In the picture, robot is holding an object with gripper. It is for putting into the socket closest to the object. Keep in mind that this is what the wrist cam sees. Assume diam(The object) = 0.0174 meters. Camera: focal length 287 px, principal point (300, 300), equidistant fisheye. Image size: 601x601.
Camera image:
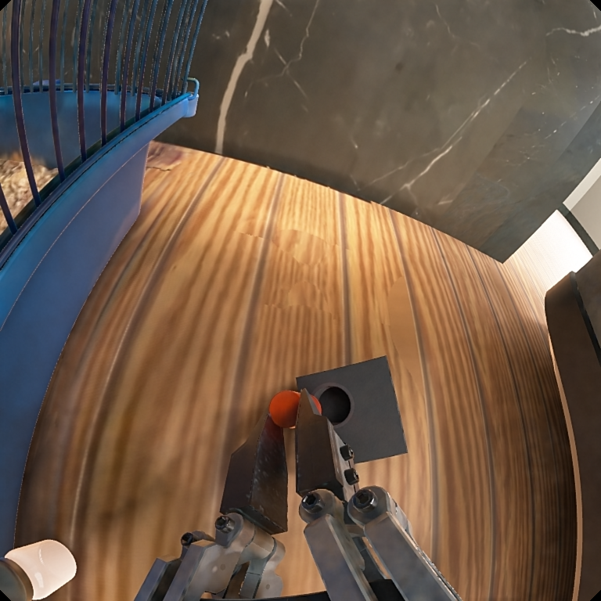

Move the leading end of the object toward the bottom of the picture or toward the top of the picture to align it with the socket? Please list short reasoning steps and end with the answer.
Leading end at (304, 411), socket at (330, 405)
Gap along the axis ≈ 0.8 mm
Pushed straight in, it lands at (304, 410)
Its miss has a component of 5.1 px toward the bottom of the picture
Scale that way ≈ 2.0 px/mm
Offset = 5.1 / 2.0 = 2.6 mm
So: up

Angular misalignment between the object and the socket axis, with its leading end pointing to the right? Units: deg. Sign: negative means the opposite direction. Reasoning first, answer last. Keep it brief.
Leading end at (304, 411)
20 mm back along its center line: (289, 409)
If it were straight, that would be at (290, 413)
The difference has a component of 1.2 px to the left
At about 2.2 px/mm, that's 1.2 / 2.2 = 0.5 mm
Its back end leans asin(0.5 / 20) = 1° that way, so its leading end points to the right
So: +1

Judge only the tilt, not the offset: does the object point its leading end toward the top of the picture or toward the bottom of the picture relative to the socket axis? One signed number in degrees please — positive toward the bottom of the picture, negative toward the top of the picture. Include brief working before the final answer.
Leading end at (304, 411)
20 mm back along its center line: (289, 409)
If it were straight, that would be at (290, 413)
The difference has a component of 3.9 px toward the top of the picture
At about 2.28 px/mm, that's 3.9 / 2.28 = 1.7 mm
Its back end leans asin(1.7 / 20) = 5° that way, so its leading end points toward the bottom of the picture
So: +5
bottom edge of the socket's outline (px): (330, 425)
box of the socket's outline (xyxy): [311, 385, 350, 425]
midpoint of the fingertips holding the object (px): (290, 398)
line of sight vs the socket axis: 12°
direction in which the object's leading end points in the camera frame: [0.33, 0.38, 0.86]
